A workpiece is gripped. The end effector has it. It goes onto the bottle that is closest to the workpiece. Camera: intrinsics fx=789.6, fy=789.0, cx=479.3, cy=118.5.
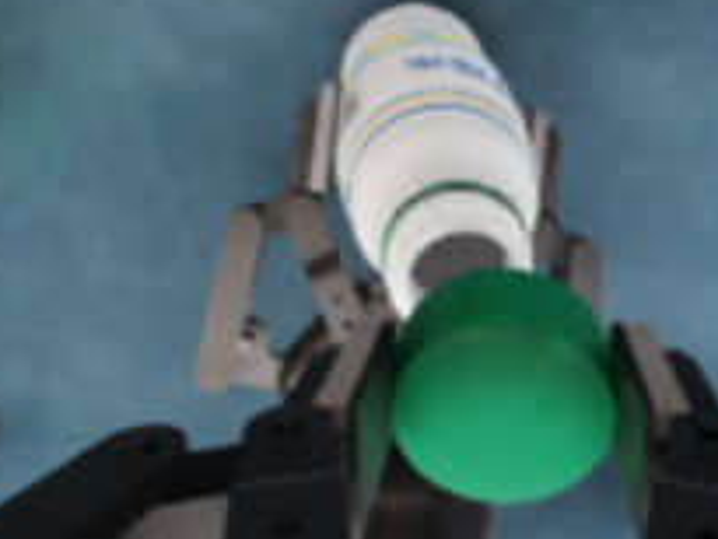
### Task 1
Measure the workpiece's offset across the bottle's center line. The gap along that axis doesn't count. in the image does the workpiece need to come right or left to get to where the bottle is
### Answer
left
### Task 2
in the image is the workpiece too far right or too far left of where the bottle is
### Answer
too far right
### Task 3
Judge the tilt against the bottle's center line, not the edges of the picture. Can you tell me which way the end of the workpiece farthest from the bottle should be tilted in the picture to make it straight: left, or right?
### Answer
Right
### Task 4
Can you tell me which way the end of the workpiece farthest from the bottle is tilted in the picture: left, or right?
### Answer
Left
